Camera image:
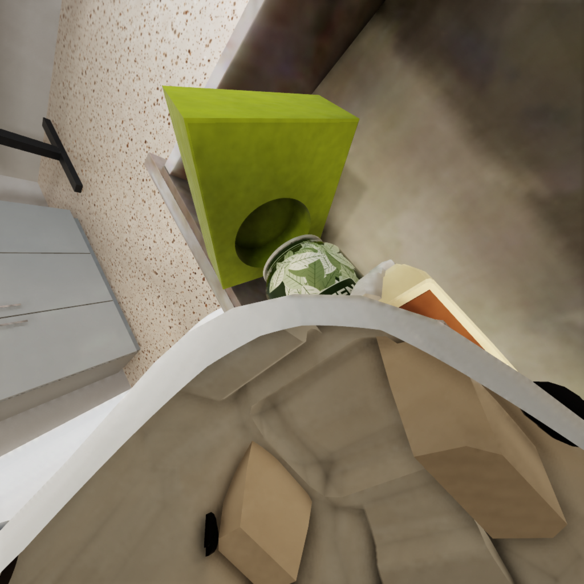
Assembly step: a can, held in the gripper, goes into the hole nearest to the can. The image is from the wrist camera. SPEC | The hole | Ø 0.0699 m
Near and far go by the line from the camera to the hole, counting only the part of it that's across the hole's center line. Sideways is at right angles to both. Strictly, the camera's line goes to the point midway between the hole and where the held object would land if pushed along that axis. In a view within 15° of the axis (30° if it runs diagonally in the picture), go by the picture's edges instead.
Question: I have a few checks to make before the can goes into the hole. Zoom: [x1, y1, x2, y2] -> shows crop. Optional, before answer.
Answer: [190, 140, 370, 320]
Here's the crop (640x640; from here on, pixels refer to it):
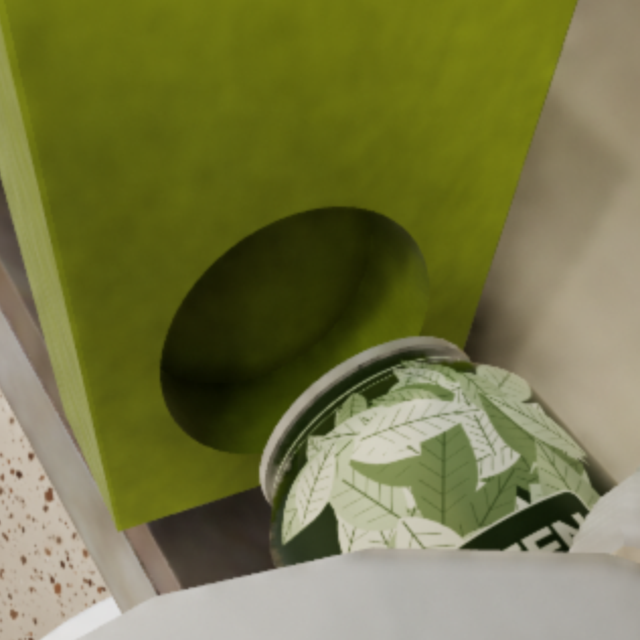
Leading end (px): [368, 433]
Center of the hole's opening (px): [303, 347]
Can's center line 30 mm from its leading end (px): [439, 533]
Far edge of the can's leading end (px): [400, 478]
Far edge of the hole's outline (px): [352, 417]
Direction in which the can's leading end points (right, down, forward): [-0.49, -0.76, 0.42]
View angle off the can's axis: 58 deg
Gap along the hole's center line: 27.5 mm
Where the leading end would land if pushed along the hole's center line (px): [312, 355]
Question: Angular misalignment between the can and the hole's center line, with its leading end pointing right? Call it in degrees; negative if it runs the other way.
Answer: 0
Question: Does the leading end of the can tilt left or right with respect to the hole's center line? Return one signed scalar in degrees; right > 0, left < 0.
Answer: 0
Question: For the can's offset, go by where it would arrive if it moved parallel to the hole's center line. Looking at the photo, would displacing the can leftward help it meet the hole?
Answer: Yes
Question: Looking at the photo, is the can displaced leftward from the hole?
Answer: No
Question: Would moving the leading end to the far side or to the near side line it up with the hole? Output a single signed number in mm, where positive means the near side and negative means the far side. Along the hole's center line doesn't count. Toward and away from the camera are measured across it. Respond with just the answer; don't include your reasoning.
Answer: 4.2
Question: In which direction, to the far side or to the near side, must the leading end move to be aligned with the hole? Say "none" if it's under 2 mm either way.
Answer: Near side
